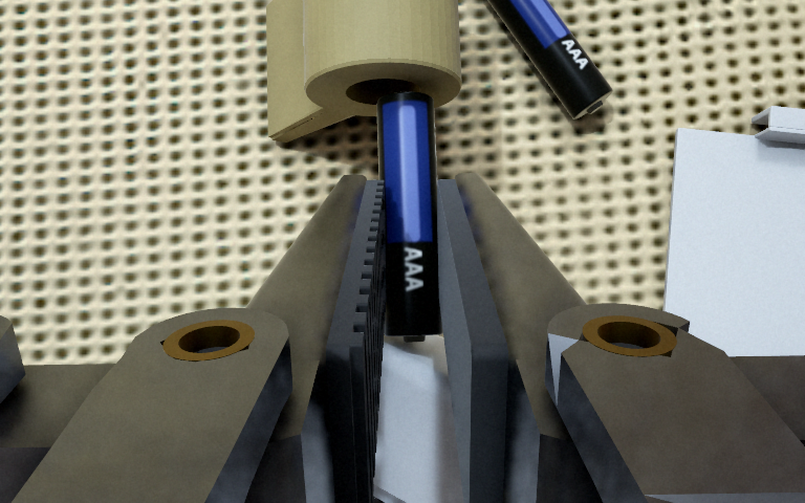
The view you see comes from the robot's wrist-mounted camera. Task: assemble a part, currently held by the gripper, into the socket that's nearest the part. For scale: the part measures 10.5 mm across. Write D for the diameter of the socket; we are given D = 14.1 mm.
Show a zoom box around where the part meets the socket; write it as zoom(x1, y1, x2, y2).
zoom(240, 10, 560, 330)
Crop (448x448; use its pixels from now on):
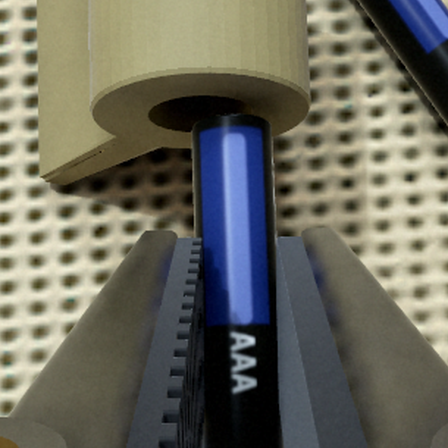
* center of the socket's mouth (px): [201, 115]
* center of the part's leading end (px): [231, 124]
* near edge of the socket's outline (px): [199, 95]
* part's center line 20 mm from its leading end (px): [237, 274]
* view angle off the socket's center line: 70°
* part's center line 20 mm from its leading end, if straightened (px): [236, 274]
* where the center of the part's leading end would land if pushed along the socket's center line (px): [230, 108]

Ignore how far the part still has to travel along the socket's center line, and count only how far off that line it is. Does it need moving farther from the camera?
Yes.
